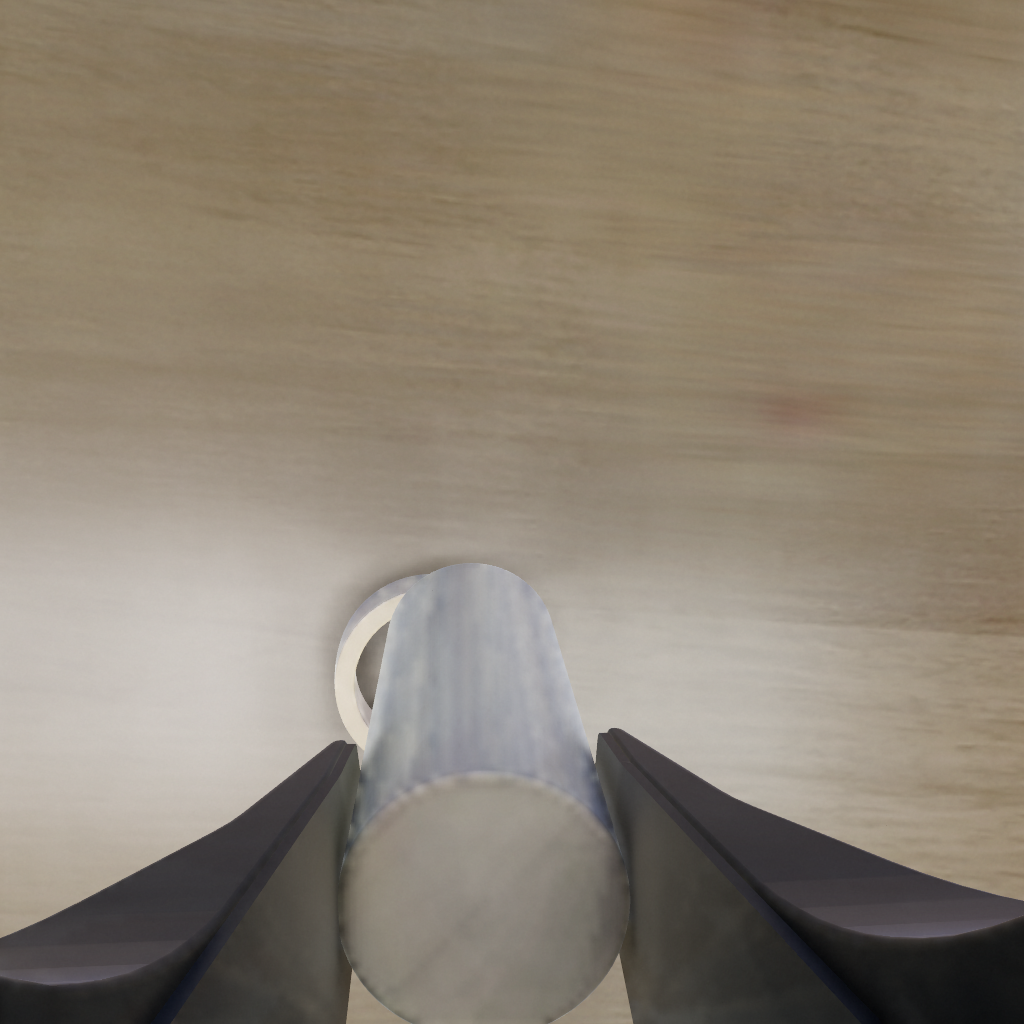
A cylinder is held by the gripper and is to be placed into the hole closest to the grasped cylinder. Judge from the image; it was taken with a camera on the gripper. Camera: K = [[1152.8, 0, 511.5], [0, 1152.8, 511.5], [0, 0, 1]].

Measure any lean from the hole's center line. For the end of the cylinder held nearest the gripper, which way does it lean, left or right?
left
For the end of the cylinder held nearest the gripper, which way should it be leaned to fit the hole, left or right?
right
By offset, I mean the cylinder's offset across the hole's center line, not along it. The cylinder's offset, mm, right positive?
8.8 mm
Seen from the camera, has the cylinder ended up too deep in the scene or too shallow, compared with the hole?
Too shallow
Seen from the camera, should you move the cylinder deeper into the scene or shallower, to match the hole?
Deeper
